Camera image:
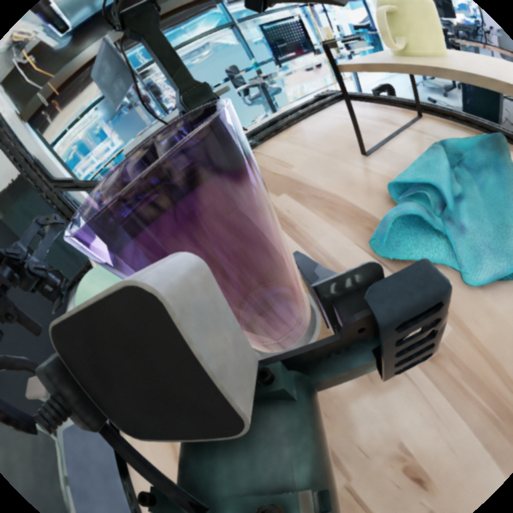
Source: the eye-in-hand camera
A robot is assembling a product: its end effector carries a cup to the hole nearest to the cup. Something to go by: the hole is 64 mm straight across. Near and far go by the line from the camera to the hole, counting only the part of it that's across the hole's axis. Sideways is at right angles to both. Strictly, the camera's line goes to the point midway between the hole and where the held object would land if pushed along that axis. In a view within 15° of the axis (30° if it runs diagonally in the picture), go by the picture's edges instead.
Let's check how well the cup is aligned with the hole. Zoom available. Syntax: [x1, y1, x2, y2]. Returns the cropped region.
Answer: [80, 100, 380, 400]
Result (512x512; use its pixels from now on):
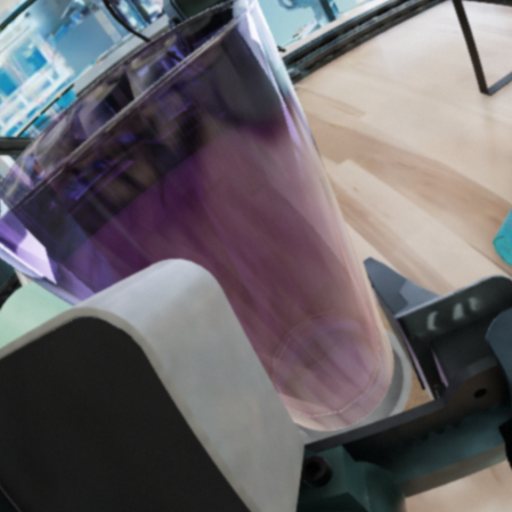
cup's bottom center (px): (333, 371)
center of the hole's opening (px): (340, 382)
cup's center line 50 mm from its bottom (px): (288, 322)
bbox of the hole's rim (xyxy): [284, 327, 403, 443]
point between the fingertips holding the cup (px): (287, 304)
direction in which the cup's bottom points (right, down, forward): [0.42, 0.59, 0.68]
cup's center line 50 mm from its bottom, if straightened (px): (288, 322)
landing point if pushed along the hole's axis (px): (338, 377)
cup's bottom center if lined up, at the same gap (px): (335, 377)
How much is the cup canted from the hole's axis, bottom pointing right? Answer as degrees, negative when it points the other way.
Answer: 0
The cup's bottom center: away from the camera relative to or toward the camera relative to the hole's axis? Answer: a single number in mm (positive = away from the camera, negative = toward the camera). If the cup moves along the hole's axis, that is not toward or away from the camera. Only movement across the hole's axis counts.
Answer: 3.3
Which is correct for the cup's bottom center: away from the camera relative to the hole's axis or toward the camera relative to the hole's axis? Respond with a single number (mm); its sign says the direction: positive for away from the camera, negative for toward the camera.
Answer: 3.3
